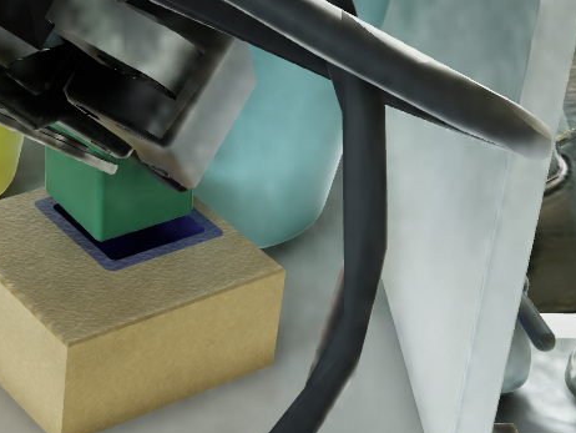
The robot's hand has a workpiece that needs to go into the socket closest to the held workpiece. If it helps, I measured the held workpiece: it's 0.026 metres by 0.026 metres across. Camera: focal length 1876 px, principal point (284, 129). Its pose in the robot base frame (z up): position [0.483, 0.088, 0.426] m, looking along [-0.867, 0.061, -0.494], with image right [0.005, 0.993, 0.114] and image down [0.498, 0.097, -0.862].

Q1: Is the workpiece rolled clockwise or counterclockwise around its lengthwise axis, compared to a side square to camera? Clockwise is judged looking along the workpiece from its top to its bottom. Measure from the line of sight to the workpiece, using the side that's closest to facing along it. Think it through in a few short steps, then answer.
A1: Across its bottom, its midline runs from (70, 217) to (165, 188)
Square to the camera, that would run from (63, 201) to (173, 204)
So it's rolled about 31° counterclockwise
Answer: counterclockwise

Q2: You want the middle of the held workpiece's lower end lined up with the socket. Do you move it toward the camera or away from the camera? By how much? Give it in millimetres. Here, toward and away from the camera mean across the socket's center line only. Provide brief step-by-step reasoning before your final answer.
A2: Bottom at (118, 203), socket at (128, 218)
Gap along the axis ≈ 3.1 mm
Pushed straight in, it lands at (117, 214)
Its miss has a component of 3.4 px away from the camera
Scale that way ≈ 2.29 px/mm
Offset = 3.4 / 2.29 = 1.5 mm
Answer: 1.5 mm toward

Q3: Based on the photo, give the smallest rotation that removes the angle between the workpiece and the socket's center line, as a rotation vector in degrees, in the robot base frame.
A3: [-3, 0, 0]

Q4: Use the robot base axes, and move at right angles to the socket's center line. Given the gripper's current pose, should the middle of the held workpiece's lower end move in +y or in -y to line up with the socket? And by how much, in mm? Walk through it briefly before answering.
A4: Move right ≈ 2.7 mm, along [-0.02, 1.00, 0.00]
Move away from the camera ≈ -1.5 mm, along [-1.00, -0.02, 0.00]
y: 2.7 × 1.0 + -1.5 × -0.02 = 2.7 mm
Answer: 2.7 mm +y

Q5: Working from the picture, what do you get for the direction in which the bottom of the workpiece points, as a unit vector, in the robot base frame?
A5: [-0.01, 0.05, -1.00]

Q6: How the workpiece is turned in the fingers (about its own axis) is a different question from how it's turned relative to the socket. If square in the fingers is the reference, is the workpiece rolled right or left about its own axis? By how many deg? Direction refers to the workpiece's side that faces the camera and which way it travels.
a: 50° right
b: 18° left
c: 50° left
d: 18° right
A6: b

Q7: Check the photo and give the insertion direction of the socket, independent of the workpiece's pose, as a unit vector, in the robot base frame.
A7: [0.00, 0.00, -1.00]

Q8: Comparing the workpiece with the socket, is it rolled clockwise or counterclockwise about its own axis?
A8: clockwise

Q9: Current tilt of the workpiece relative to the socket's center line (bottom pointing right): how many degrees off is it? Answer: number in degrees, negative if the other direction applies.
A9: +3

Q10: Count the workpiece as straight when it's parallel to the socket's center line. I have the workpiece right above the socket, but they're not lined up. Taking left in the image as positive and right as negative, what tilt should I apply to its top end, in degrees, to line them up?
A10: -3°
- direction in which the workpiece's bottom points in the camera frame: [-0.07, 0.86, 0.50]
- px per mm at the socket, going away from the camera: 2.3
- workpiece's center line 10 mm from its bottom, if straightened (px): (121, 167)
